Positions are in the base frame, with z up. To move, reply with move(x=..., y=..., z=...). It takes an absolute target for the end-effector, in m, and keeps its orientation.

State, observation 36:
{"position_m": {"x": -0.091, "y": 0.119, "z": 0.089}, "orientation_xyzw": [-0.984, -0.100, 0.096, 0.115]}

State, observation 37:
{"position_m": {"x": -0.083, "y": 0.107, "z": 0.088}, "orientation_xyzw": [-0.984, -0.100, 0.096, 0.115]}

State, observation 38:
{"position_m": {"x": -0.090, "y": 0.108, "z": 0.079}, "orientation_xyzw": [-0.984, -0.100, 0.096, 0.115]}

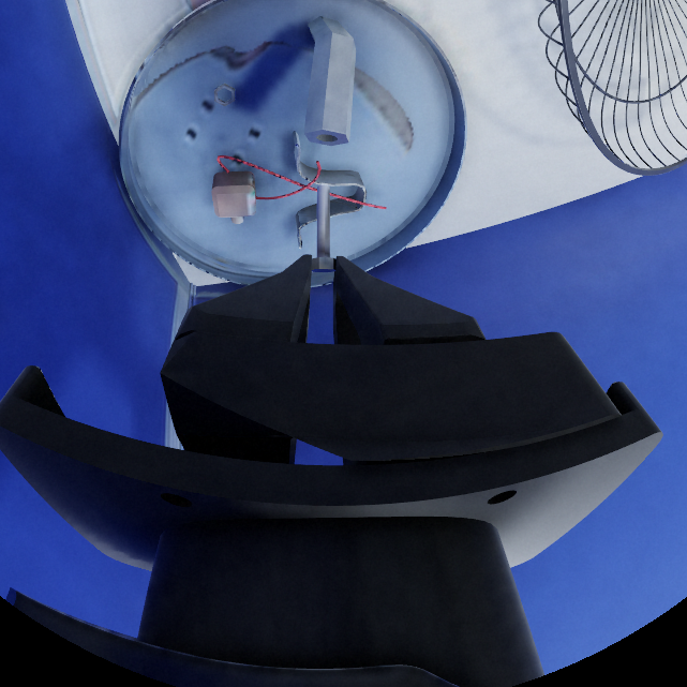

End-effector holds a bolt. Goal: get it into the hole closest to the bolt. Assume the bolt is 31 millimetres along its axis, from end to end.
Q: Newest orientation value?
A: [-0.984, -0.100, 0.096, 0.115]

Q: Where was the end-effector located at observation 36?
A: {"x": -0.091, "y": 0.119, "z": 0.089}

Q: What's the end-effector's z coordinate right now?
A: 0.079

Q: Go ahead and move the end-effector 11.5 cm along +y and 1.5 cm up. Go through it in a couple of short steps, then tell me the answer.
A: Now at {"x": -0.090, "y": 0.108, "z": 0.079}
Move by {"x": 0.000, "y": 0.115, "z": 0.015}
x: -0.090 + 0.000 = -0.090
y: 0.108 + 0.115 = 0.223
z: 0.079 + 0.015 = 0.094
=> move(x=-0.090, y=0.223, z=0.094)
